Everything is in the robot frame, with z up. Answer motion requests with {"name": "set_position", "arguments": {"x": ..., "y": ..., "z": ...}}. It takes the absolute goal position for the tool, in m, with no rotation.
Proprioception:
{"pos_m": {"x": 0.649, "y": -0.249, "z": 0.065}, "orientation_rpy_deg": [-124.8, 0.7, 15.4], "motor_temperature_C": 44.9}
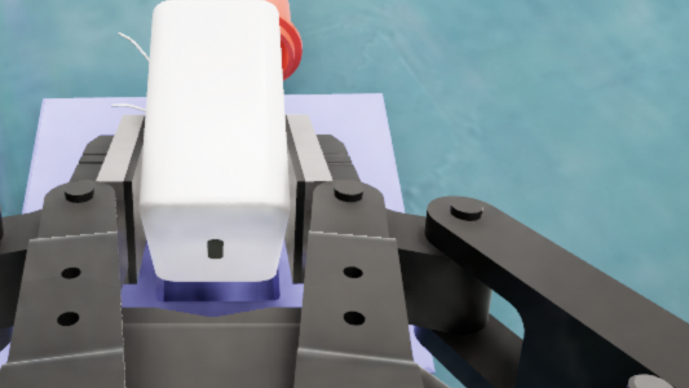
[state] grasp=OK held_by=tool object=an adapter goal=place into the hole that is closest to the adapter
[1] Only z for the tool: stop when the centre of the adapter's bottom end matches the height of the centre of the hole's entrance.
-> {"name": "set_position", "arguments": {"x": 0.649, "y": -0.249, "z": 0.061}}
